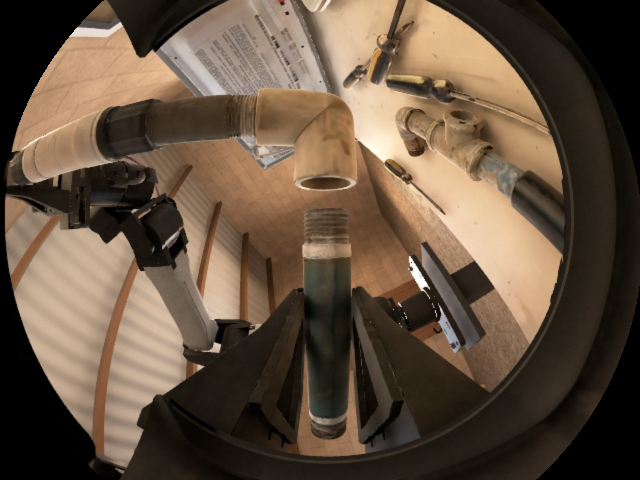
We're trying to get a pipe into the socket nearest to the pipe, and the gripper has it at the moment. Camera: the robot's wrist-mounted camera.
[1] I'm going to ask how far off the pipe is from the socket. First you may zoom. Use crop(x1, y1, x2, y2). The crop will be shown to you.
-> crop(200, 140, 450, 390)
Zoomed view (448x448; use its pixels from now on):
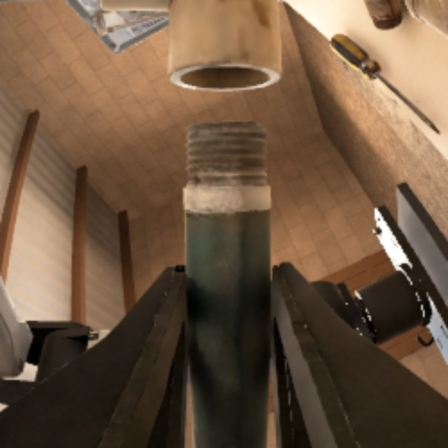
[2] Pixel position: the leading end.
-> (225, 127)
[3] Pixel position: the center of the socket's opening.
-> (224, 79)
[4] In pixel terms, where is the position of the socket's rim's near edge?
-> (224, 67)
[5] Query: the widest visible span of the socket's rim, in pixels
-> 87 px
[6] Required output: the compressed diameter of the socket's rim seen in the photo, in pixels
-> 21 px
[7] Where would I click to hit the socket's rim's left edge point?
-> (180, 80)
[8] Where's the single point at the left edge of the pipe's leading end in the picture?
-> (185, 128)
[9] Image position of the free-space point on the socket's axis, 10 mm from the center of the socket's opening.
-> (225, 119)
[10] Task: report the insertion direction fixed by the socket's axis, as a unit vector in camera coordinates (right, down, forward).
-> [-0.01, -1.00, 0.00]
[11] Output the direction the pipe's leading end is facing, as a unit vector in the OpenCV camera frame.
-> [-0.02, -1.00, 0.01]
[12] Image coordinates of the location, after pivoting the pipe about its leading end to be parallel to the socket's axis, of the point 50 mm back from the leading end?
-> (227, 324)
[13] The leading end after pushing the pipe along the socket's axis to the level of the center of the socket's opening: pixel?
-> (225, 82)
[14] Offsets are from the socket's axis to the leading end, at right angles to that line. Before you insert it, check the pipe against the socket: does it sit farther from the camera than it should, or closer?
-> Farther
